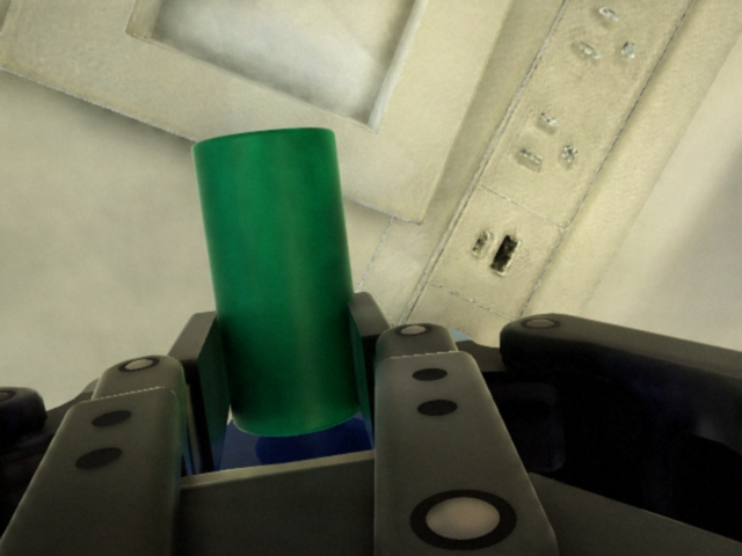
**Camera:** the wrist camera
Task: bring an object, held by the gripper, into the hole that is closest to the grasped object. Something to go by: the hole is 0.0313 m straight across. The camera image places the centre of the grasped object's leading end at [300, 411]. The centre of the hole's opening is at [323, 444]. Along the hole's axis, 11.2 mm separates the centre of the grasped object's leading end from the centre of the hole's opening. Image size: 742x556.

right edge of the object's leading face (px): [367, 401]
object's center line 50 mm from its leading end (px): [269, 184]
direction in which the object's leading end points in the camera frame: [0.12, 0.98, 0.14]
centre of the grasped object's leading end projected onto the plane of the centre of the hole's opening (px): [301, 457]

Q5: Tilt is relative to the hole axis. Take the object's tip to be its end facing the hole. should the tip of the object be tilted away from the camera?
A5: yes

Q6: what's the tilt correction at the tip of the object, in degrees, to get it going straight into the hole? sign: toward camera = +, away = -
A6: -6°

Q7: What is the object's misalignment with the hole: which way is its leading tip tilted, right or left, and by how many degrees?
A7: Right, 7 degrees

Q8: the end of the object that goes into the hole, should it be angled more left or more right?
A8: left

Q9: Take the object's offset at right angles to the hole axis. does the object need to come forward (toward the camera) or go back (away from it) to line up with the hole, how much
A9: back, 5.6 mm

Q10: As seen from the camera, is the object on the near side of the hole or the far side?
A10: near
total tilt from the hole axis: 9°
